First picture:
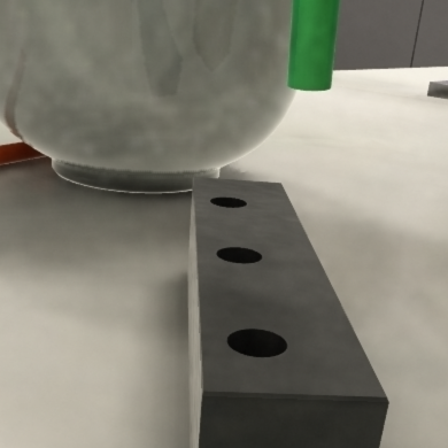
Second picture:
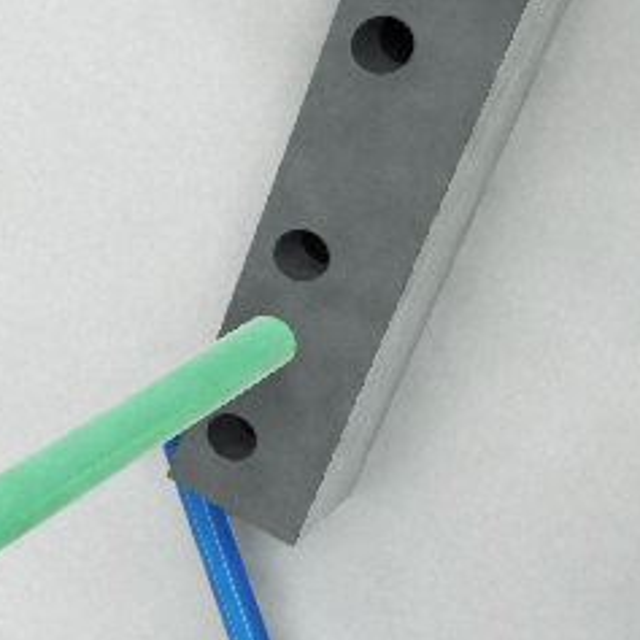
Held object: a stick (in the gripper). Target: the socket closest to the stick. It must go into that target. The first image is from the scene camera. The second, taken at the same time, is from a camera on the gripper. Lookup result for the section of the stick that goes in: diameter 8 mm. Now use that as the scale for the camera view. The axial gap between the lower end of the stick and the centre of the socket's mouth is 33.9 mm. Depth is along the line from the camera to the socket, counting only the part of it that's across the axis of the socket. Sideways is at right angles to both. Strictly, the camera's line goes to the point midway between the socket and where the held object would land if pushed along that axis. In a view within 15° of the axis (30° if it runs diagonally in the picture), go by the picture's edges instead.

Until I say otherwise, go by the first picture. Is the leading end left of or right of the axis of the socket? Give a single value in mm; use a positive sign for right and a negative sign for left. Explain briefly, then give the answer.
Leading end at (309, 86), socket at (239, 255)
Gap along the axis ≈ 33.9 mm
Pushed straight in, it lands at (287, 260)
Its miss has a component of 48.3 px right
Scale that way ≈ 4.88 px/mm
Offset = 48.3 / 4.88 = 9.9 mm
Answer: +9.9

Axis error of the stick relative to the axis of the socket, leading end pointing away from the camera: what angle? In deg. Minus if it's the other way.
+5

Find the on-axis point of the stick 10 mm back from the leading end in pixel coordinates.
(314, 26)

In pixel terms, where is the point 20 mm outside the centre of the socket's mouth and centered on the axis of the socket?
(248, 157)

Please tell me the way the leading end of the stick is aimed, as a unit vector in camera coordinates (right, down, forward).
[-0.04, 0.85, 0.53]

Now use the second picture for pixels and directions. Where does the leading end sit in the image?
(269, 340)

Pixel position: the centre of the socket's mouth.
(300, 255)

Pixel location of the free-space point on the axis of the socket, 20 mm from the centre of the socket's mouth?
(251, 283)

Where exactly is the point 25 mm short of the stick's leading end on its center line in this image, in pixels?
(181, 396)

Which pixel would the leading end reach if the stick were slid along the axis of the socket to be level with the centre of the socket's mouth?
(353, 287)
